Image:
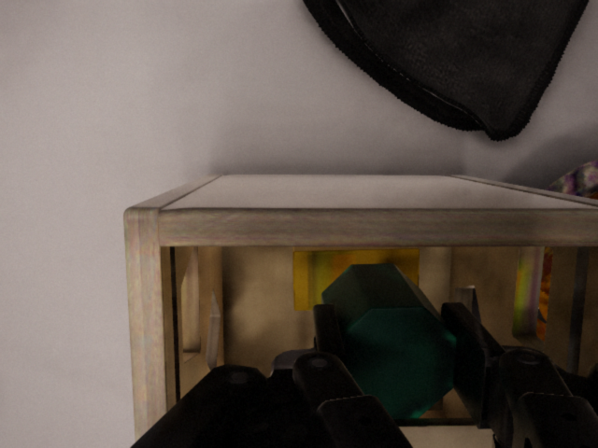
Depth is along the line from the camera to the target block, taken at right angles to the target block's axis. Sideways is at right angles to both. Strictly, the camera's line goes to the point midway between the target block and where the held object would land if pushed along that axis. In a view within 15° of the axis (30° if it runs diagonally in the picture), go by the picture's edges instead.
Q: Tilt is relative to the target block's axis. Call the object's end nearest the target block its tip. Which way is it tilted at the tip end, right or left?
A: right
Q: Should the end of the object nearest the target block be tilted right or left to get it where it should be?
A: left
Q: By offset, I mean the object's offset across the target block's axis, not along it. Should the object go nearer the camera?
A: No
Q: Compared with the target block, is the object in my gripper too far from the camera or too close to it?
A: It's too close to the camera.
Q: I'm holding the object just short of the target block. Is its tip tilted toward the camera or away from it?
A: Toward the camera.
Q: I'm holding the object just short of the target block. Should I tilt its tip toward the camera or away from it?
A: Away from the camera.
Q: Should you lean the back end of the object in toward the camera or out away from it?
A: toward
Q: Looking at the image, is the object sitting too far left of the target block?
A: Yes
